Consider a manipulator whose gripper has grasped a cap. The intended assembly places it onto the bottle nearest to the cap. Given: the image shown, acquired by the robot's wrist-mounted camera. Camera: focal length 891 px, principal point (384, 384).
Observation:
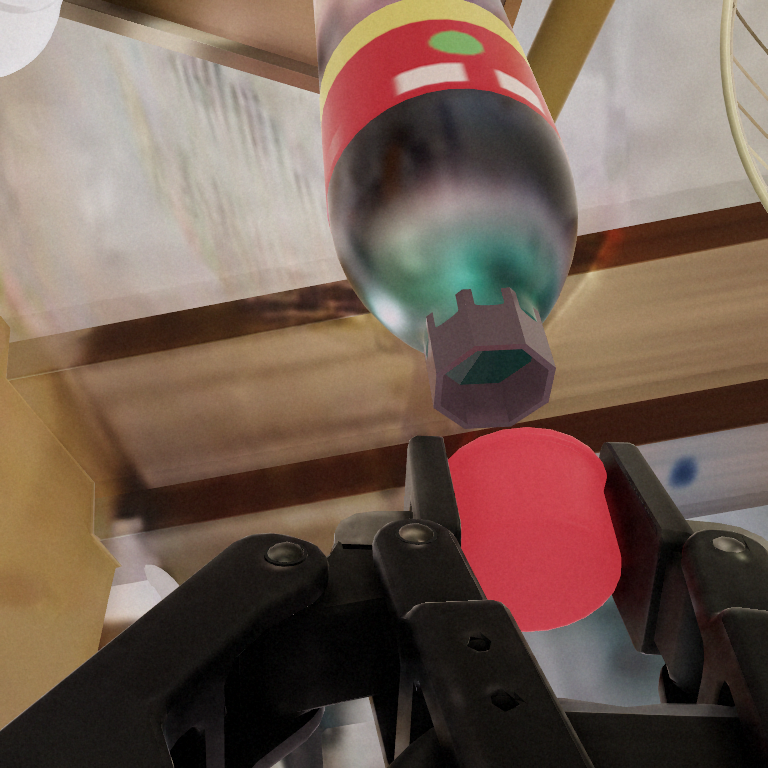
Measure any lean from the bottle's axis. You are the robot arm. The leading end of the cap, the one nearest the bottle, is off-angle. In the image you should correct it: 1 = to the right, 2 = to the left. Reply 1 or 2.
2
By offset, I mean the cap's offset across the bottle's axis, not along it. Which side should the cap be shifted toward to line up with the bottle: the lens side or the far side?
the lens side
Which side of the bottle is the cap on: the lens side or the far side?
the far side
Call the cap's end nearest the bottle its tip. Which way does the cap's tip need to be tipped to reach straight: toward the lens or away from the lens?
Toward the lens, by 9°.
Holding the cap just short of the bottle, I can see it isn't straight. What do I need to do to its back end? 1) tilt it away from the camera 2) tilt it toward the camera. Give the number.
1
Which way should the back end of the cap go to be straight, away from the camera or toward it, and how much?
Away from the camera, 9 degrees.
